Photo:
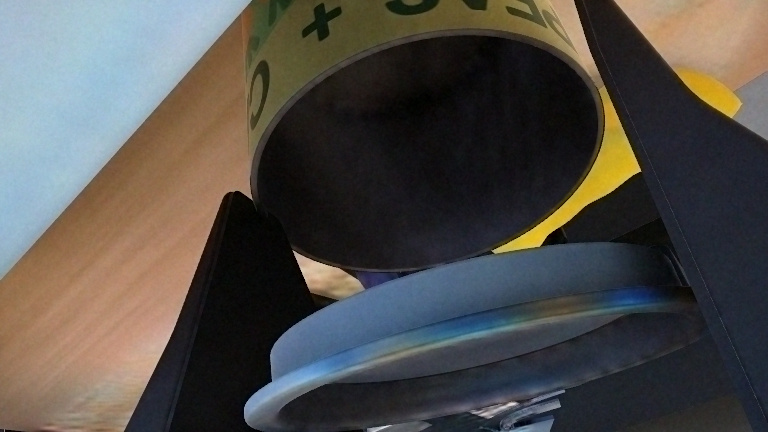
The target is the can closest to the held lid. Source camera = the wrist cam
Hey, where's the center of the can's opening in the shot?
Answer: (430, 177)
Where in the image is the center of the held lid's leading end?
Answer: (468, 323)
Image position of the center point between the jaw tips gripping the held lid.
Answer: (404, 124)
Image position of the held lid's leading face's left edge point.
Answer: (281, 368)
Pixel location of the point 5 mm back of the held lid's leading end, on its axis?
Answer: (476, 356)
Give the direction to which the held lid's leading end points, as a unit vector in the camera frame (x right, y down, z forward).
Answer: [-0.19, -0.89, 0.41]
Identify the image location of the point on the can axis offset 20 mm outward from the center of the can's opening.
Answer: (455, 268)
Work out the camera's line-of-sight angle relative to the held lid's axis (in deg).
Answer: 77
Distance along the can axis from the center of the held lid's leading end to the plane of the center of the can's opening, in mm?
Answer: 32 mm
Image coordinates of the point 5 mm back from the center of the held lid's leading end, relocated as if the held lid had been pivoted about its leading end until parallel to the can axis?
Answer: (476, 354)
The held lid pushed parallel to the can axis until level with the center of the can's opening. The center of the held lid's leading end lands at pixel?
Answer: (425, 166)
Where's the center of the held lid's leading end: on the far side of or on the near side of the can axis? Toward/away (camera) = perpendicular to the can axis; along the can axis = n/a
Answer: near side
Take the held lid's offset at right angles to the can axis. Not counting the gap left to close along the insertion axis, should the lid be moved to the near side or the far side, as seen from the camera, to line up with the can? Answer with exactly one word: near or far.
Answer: far
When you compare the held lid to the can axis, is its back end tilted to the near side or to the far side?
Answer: far side
